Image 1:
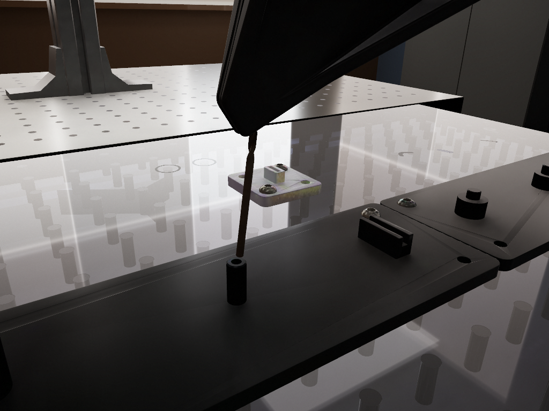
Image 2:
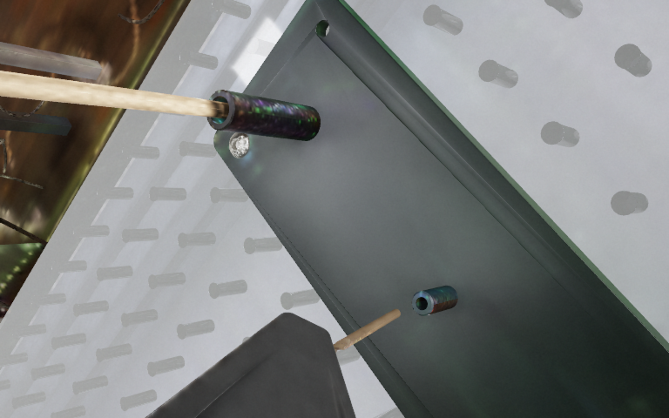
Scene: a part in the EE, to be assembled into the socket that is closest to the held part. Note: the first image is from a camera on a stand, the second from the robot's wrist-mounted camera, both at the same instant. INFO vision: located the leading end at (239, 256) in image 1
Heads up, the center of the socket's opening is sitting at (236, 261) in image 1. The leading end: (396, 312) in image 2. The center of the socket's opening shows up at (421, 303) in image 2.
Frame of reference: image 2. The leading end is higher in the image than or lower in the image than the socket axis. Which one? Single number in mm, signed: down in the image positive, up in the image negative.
+0.7
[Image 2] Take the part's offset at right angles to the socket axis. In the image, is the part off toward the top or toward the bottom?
Bottom
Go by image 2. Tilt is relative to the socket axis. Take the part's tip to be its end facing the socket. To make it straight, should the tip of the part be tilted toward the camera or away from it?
The tip should be tilted 6.3° toward the camera.
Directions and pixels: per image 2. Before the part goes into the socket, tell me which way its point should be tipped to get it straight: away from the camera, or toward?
Toward
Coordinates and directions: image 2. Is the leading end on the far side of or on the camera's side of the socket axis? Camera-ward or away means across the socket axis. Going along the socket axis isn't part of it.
far side
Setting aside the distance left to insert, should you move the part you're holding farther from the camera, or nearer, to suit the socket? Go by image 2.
Nearer
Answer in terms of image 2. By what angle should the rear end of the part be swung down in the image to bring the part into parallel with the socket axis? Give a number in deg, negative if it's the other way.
-6.9
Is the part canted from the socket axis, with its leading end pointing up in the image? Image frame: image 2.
yes
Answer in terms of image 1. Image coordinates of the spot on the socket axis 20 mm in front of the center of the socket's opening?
(235, 203)
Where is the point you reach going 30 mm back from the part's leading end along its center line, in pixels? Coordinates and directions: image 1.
(250, 159)
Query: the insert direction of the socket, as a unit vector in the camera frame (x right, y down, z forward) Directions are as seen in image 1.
[-0.02, 0.92, 0.40]
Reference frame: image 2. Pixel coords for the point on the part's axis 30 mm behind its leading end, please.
(342, 344)
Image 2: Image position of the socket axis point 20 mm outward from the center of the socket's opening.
(380, 314)
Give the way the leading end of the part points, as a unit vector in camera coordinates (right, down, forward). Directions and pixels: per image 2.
[0.47, -0.09, 0.88]
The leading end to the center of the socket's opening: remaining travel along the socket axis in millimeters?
4.9 mm
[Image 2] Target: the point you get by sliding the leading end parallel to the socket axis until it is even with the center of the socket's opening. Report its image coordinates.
(406, 310)
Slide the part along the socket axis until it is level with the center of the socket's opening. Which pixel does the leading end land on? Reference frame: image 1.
(239, 269)
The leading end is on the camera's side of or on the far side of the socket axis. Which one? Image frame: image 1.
camera's side
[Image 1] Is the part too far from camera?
No
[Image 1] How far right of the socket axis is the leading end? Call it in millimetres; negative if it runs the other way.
+1.0
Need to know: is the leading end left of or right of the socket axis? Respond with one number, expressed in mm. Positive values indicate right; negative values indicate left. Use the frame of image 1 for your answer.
+1.0
